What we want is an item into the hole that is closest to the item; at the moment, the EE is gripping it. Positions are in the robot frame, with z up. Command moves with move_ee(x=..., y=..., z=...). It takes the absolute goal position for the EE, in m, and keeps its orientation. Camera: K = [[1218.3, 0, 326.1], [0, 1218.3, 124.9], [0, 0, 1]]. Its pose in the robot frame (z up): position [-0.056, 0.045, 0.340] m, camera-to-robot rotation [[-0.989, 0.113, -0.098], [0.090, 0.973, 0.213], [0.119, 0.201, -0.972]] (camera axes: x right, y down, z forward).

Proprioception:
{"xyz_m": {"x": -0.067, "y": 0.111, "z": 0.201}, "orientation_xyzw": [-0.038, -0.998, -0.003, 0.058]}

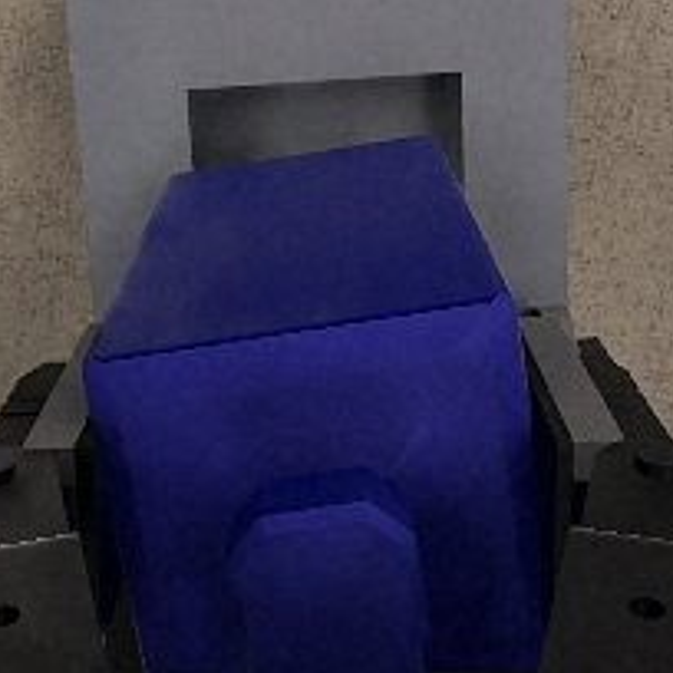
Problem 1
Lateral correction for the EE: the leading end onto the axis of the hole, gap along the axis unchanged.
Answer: move_ee(x=-0.072, y=0.106, z=0.201)

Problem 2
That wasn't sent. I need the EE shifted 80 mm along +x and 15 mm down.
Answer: move_ee(x=0.013, y=0.111, z=0.186)
